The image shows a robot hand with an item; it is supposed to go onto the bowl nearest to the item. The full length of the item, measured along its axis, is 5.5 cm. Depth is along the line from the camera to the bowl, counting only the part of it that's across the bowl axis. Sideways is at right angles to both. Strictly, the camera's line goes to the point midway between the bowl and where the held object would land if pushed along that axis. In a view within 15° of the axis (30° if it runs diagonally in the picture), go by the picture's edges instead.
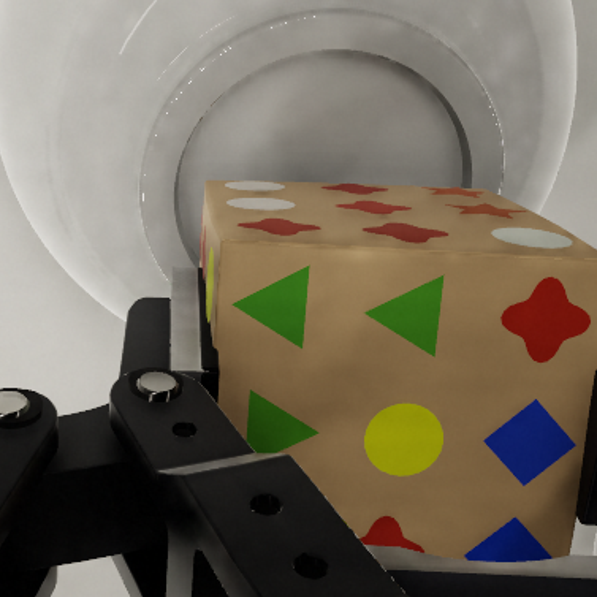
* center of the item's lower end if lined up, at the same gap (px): (339, 234)
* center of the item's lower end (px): (334, 318)
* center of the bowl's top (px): (320, 189)
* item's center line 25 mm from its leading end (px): (359, 363)
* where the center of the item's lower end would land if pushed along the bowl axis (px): (316, 268)
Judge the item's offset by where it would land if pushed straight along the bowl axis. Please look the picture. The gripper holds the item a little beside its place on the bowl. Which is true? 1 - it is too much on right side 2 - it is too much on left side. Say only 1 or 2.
2
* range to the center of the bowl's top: 20.0 cm
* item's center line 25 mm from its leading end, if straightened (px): (362, 395)
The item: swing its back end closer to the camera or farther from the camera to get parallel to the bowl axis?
farther
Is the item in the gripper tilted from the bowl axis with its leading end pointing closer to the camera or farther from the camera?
farther
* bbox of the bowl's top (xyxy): [177, 50, 464, 312]
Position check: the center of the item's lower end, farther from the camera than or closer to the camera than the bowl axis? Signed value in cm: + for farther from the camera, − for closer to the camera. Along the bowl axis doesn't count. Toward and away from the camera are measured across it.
+1.7
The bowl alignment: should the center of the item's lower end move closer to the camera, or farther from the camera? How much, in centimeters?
1.7 cm closer
